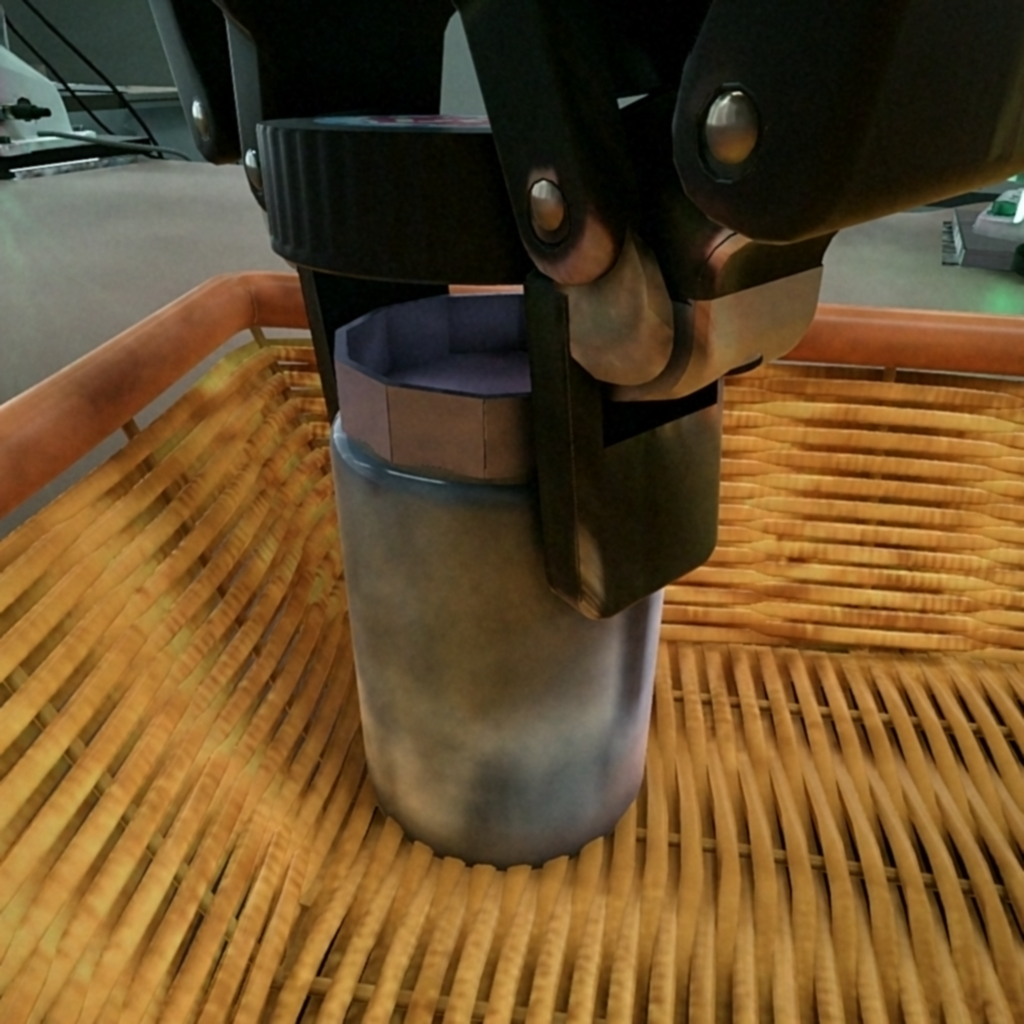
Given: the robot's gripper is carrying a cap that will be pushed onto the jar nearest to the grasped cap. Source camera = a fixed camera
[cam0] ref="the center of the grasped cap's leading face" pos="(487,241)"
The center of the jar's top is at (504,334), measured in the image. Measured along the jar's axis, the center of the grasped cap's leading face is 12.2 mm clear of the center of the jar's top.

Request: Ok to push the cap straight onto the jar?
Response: Not yet. Swing the cap's top 2° closer to the camera, pivoting on its lower end. Shift the cap 2.2 mm right and 1.2 mm farther from the camera. Then guide it straight on.
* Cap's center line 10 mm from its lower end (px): (486,153)
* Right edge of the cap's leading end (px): (695,241)
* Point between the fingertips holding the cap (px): (501,503)
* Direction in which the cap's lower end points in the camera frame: [0.00, 0.89, 0.46]
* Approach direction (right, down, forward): [-0.01, 0.87, 0.49]
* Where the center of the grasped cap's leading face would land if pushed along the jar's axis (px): (488,337)
